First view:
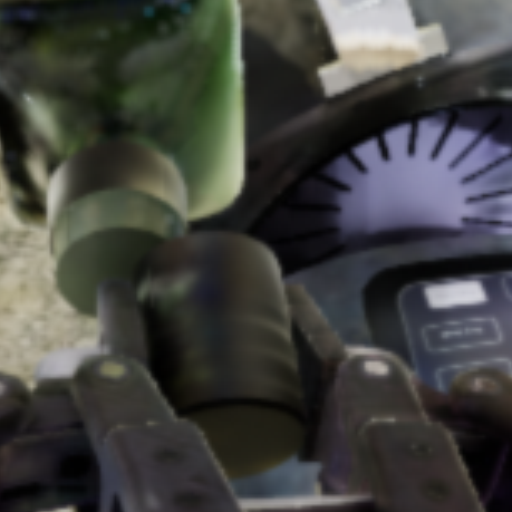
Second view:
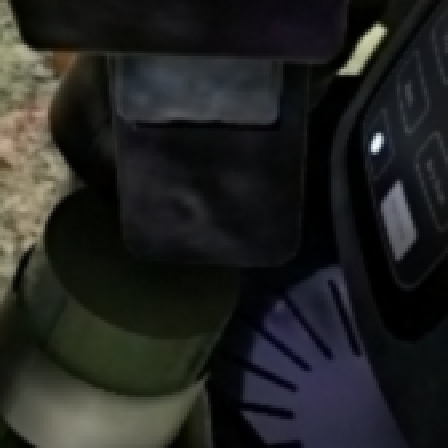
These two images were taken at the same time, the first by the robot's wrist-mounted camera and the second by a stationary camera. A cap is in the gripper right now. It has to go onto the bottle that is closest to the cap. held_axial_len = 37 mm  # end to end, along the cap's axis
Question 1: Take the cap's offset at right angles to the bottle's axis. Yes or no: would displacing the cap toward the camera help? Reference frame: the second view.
Yes
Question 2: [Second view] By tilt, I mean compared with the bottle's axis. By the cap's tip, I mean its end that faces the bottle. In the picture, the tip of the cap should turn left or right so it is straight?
right
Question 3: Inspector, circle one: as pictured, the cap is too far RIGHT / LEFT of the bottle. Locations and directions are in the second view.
Left
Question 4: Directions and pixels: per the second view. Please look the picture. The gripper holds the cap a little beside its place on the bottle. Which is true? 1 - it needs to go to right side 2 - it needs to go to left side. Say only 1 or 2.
1
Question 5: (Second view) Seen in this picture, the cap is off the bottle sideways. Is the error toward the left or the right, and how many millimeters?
Toward the left, 5.7 mm
